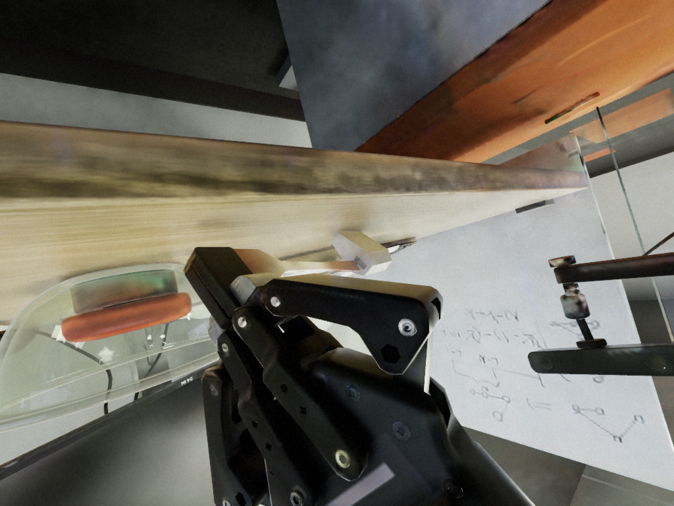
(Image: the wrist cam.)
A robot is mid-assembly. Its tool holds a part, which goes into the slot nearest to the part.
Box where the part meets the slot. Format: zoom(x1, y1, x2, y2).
zoom(310, 220, 410, 320)
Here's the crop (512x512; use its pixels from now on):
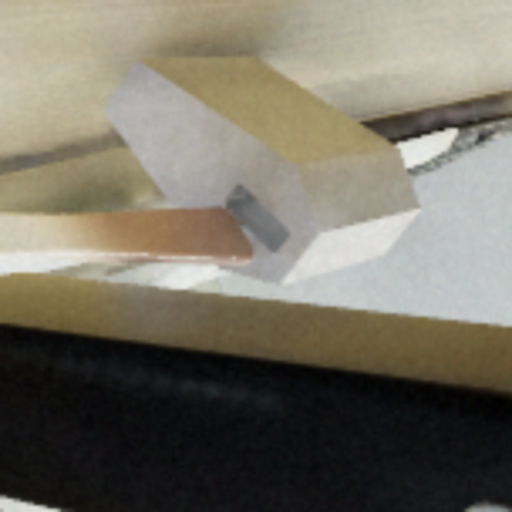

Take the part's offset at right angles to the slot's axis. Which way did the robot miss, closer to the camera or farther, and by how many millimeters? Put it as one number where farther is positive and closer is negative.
+2.0 mm

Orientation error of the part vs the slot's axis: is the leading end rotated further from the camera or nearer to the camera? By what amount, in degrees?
further, 4°

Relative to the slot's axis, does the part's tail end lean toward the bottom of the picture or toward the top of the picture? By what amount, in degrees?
up, 5°

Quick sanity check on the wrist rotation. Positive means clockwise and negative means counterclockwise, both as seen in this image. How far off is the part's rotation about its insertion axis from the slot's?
14°

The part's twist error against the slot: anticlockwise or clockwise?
The twist error is clockwise.
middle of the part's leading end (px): (239, 235)
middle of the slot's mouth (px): (256, 218)
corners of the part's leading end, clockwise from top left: (218, 215), (230, 206), (260, 256), (247, 265)
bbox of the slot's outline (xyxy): [221, 181, 292, 255]
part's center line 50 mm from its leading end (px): (93, 237)
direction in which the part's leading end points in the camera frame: [0.50, 0.04, 0.86]
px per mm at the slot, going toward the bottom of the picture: 5.4
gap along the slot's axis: 4.3 mm
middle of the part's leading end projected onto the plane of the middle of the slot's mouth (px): (250, 233)
